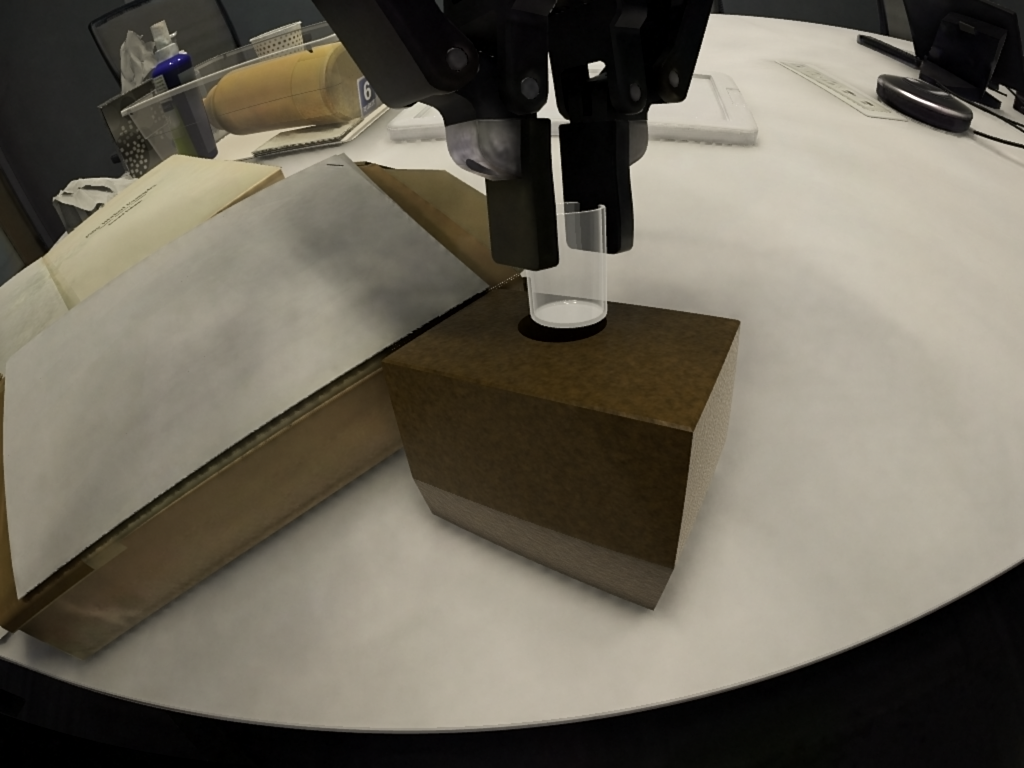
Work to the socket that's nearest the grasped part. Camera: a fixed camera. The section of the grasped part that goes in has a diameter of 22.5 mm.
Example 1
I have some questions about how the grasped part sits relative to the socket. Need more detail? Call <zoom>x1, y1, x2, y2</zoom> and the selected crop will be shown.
<zoom>470, 210, 670, 410</zoom>
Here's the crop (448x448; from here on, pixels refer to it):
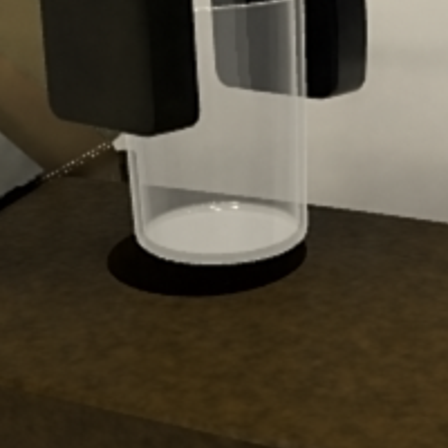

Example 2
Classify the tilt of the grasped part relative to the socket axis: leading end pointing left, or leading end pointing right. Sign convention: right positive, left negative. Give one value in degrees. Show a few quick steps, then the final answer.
Leading end at [221, 235]
20 mm back along its center line: [213, 83]
If it were straight, that would be at [210, 85]
The difference has a component of 3.0 px right
At about 8.18 px/mm, that's 3.0 / 8.18 = 0.4 mm
Its back end leans asin(0.4 / 20) = 1° that way, so its leading end points left
So: -1

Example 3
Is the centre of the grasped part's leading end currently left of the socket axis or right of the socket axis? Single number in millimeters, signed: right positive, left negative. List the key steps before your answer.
Leading end at [221, 235], socket at [206, 253]
Gap along the axis ≈ 1.7 mm
Pushed straight in, it lands at [222, 247]
Its miss has a component of 16.2 px right
Scale that way ≈ 7.77 px/mm
Offset = 16.2 / 7.77 = 2.1 mm
So: 2.1

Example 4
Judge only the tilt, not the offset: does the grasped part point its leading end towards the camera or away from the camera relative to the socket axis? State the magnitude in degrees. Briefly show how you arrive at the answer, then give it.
Leading end at [221, 235]
20 mm back along its center line: [213, 83]
If it were straight, that would be at [210, 85]
The difference has a component of 2.1 px away from the camera
At about 2.11 px/mm, that's 2.1 / 2.11 = 1.0 mm
Its back end leans asin(1.0 / 20) = 3° that way, so its leading end points towards the camera
So: 3 deg towards
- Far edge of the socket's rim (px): [204, 216]
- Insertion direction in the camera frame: [0.11, 0.86, 0.50]
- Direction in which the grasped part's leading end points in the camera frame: [0.09, 0.89, 0.45]
